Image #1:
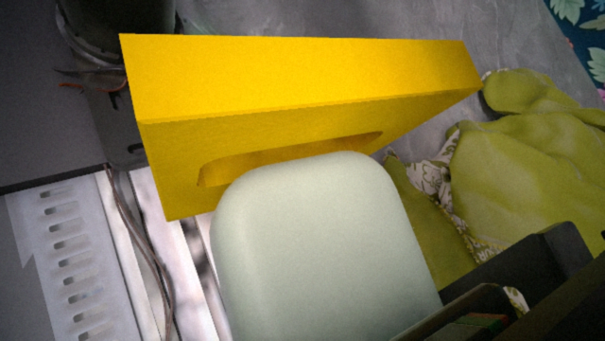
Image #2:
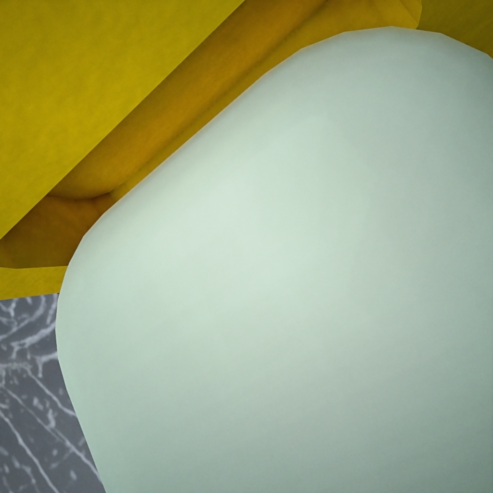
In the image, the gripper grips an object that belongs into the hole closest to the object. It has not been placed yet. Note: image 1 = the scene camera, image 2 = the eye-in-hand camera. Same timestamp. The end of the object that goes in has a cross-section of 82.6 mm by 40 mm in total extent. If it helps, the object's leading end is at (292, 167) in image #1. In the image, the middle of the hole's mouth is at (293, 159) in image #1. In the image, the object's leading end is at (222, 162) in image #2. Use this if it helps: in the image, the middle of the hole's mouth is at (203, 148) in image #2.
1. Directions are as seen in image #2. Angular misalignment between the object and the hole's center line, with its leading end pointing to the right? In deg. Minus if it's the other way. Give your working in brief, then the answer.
Leading end at (222, 162)
50 mm back along its center line: (361, 413)
If it were straight, that would be at (363, 410)
The difference has a component of 3.3 px to the left
At about 6.2 px/mm, that's 3.3 / 6.2 = 0.5 mm
Its back end leans asin(0.5 / 50) = 1° that way, so its leading end points to the right
Answer: 1

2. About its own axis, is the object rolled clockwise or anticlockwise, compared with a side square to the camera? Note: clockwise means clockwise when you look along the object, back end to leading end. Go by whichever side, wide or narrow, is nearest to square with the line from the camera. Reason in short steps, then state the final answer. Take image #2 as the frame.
Across its leading end, its midline runs from (132, 234) to (337, 70)
Square to the camera, that would run from (105, 228) to (343, 94)
So it's rolled about 21° anticlockwise
Answer: anticlockwise

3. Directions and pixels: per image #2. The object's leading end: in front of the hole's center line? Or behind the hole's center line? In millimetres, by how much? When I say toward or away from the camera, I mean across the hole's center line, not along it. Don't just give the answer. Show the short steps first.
Image #2: leading end at (222, 162), hole at (203, 148)
Image #1: leading end at (292, 167), hole at (293, 159)
Let g be the gap along the axis, d the offset away from image #2's camera, and s the offset to the right in image #2
s ≈ 1.8 mm
In image #2 it looks 4.0 mm out along the axis: 0.89 g + 0.45 d - 0.01 s = 4.0
In image #1 it looks -1.9 mm across the axis (right is positive): -0.73 d + 0.68 s = -1.9
Solving: g = 2.4 mm, d = 4.3 mm
Answer: 4.3 mm behind

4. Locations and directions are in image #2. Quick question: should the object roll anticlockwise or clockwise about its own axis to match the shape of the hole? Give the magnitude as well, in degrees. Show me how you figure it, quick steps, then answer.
Across its leading end, its midline runs from (132, 234) to (337, 70)
Matched to the hole, that would run from (133, 234) to (337, 69)
So it's rolled about 0°
Answer: 0 degrees

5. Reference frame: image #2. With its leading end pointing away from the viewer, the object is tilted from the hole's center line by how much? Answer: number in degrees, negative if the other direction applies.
1
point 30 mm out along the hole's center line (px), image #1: (313, 223)
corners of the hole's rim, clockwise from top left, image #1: (201, 160), (391, 128), (345, 158), (195, 190)
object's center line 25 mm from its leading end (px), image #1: (308, 218)
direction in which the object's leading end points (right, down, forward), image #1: [-0.30, -0.93, 0.21]
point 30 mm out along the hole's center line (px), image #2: (285, 293)
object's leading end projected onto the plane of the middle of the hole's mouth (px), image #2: (217, 152)
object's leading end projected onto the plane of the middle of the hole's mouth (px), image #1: (290, 162)
